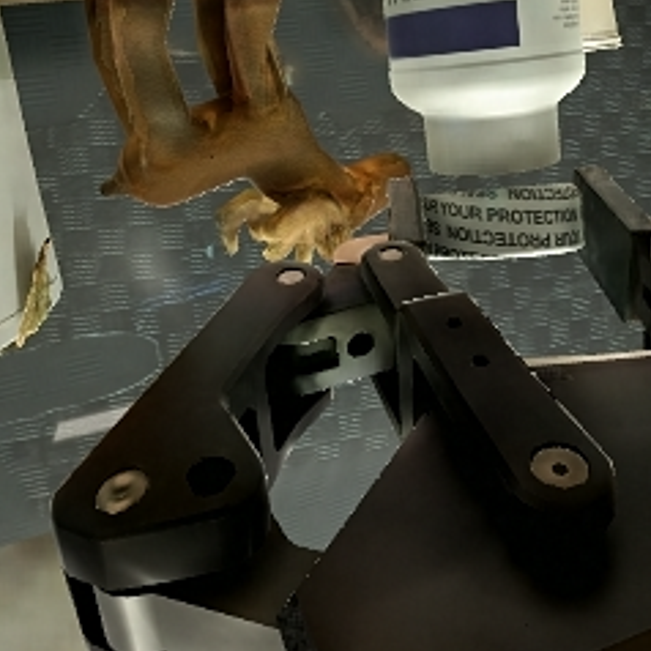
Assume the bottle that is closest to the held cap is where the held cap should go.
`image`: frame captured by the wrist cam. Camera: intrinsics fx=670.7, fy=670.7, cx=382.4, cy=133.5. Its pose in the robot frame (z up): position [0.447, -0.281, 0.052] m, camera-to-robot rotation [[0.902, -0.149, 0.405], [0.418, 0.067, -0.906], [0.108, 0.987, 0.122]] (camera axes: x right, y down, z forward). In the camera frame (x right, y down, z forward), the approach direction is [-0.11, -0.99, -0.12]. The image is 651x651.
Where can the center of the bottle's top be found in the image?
(493,163)
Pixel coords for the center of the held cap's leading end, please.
(496,189)
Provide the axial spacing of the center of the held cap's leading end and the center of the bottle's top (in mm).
6.6
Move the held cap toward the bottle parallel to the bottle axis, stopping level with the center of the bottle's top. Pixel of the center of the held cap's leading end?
(494,163)
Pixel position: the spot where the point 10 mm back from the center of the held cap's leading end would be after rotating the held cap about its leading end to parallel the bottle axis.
(499,228)
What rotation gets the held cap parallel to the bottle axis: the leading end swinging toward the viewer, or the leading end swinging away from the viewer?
toward
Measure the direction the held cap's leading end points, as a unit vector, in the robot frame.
[0.12, -0.20, -0.97]
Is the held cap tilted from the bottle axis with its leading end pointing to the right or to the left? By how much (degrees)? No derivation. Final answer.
0°
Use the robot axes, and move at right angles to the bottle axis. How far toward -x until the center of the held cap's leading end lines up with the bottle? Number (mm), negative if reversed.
-0.1
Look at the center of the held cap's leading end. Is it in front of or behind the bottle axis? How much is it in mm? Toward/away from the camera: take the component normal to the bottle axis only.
Can't tell exactly from this view: somewhere between 4.0 mm in front and 12.0 mm behind. A closer look or another angle would help.
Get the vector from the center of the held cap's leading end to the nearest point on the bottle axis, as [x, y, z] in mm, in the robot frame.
[0.1, -0.3, 0.0]
